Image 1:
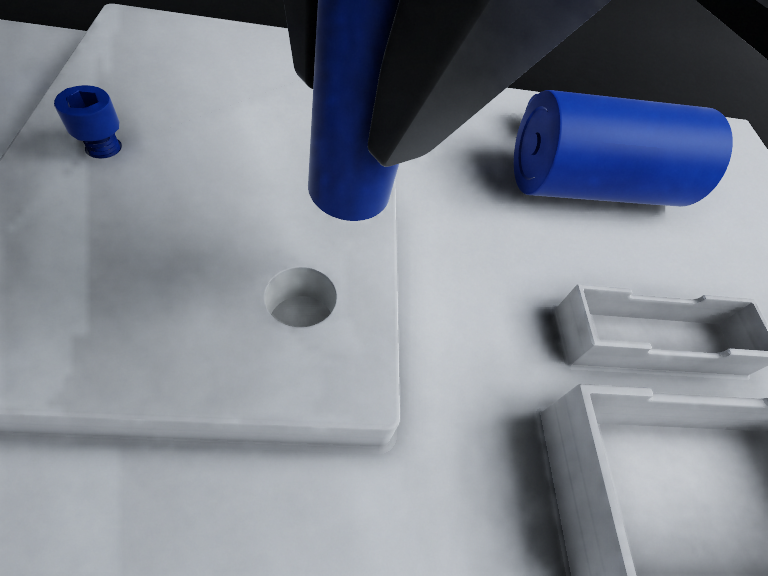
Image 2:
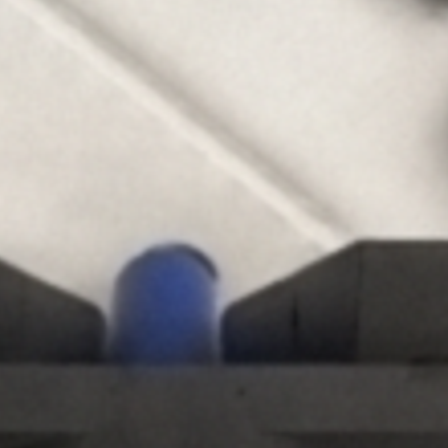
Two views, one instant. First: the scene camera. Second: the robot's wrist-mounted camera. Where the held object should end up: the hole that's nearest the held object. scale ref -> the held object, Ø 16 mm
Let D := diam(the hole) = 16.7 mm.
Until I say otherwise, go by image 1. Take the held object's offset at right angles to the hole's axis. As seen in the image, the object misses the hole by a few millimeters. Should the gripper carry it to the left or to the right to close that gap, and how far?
To the left, 9.2 mm

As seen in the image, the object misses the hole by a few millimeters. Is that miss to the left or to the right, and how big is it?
To the right, 9.2 mm

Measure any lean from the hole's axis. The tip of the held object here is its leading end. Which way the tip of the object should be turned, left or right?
It should be turned to the right.

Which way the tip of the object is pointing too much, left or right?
It points too much to the left.

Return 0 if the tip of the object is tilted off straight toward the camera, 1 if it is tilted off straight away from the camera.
1

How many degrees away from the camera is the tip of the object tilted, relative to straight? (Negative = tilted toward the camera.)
3°

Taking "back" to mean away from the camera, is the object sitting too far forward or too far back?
too far back

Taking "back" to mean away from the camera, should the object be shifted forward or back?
forward

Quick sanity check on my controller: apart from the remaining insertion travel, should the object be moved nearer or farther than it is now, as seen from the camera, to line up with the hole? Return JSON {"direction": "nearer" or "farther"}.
{"direction": "nearer"}
